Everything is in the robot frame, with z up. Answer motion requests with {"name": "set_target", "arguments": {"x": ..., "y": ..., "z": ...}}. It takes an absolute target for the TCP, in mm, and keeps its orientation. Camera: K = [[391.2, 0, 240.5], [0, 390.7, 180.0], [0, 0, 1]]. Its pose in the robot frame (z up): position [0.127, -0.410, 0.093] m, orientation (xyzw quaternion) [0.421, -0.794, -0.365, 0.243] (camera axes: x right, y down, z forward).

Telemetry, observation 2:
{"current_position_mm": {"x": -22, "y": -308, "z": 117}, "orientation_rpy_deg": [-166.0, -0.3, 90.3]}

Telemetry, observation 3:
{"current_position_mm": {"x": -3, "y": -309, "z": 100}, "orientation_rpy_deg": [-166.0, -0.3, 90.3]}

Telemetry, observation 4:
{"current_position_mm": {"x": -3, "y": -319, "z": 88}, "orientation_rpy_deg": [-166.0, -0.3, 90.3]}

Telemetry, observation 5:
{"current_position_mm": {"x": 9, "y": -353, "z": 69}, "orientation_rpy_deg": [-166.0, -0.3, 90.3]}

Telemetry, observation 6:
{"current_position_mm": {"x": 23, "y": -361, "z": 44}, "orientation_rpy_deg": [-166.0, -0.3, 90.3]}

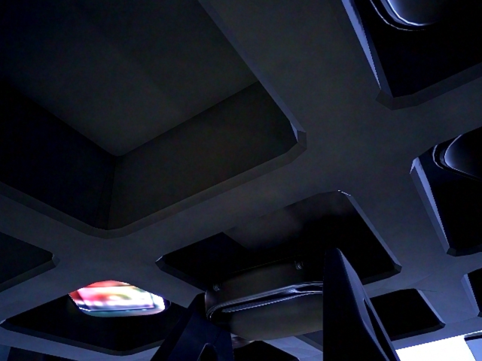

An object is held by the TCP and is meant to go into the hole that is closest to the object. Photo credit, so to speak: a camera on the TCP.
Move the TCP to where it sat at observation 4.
{"name": "set_target", "arguments": {"x": -3, "y": -319, "z": 88}}
